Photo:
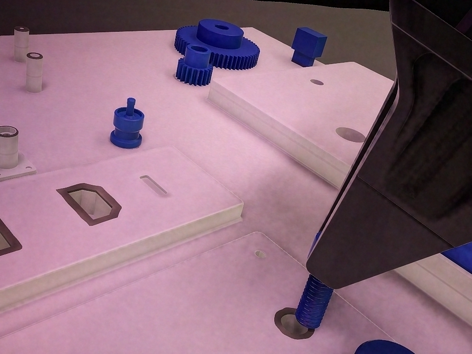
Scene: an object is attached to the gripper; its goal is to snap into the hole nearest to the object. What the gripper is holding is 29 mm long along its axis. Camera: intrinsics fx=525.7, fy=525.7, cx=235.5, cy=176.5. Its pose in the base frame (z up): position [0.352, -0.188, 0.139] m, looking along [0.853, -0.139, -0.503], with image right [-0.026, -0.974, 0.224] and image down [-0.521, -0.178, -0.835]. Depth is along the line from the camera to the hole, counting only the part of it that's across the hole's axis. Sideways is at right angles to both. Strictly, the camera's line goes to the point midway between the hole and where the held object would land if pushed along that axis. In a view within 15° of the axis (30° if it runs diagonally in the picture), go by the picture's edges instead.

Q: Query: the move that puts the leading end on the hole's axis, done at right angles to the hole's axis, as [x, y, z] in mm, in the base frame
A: [-1.4, 3.9, 0.0]
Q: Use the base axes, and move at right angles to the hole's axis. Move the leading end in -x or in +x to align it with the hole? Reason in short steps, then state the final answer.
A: Move right ≈ -3.1 mm, along [-0.40, -0.92, 0.00]
Move away from the camera ≈ -2.8 mm, along [0.92, -0.40, 0.00]
x: -3.1 × -0.4 + -2.8 × 0.92 = -1.3 mm
So: -x
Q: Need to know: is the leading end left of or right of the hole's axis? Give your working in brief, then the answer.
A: Leading end at [307, 319], hole at [294, 323]
Gap along the axis ≈ 0.8 mm
Pushed straight in, it lands at [306, 321]
Its miss has a component of 10.2 px right
Scale that way ≈ 3.33 px/mm
Offset = 10.2 / 3.33 = 3.1 mm
So: Right
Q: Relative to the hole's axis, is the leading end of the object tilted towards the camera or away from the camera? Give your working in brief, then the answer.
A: Leading end at [307, 319]
10 mm back along its center line: [317, 294]
If it were straight, that would be at [317, 296]
The difference has a component of 2.3 px away from the camera
At about 2.13 px/mm, that's 2.3 / 2.13 = 1.1 mm
Its rear end leans asin(1.1 / 10) = 6° that way, so its leading end points towards the camera
So: Towards
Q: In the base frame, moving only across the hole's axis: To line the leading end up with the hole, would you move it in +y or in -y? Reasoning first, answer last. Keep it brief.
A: Move right ≈ -3.1 mm, along [-0.40, -0.92, 0.00]
Move away from the camera ≈ -2.8 mm, along [0.92, -0.40, 0.00]
y: -3.1 × -0.92 + -2.8 × -0.4 = 4.0 mm
So: +y
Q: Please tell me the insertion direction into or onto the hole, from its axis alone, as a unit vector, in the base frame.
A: [0.00, 0.00, -1.00]
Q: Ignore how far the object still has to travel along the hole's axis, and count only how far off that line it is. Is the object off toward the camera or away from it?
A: away
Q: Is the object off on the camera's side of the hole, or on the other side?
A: the other side
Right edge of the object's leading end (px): [320, 325]
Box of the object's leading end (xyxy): [294, 310, 320, 329]
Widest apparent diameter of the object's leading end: 27 px
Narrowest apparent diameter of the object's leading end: 16 px
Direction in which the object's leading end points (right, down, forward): [-0.24, 0.88, 0.40]
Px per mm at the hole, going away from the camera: 2.3
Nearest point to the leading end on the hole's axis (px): [295, 321]
